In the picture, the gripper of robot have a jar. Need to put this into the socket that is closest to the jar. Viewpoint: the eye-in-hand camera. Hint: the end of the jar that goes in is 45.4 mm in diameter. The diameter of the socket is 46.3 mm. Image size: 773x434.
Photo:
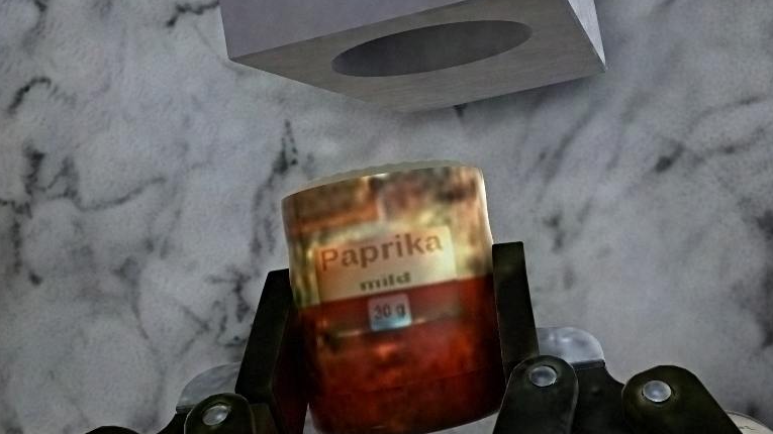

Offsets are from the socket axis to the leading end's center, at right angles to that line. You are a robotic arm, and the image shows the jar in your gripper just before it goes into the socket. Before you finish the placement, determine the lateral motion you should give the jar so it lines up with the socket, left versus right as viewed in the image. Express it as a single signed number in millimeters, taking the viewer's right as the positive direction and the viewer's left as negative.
+16.4 mm
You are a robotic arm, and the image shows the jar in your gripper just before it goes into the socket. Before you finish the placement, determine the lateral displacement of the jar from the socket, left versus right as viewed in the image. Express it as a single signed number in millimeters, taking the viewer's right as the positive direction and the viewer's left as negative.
-16.4 mm
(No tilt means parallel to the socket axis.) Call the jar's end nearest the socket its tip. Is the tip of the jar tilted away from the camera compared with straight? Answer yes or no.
yes
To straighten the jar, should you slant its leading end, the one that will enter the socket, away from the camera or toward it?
toward
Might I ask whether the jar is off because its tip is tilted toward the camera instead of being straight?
No
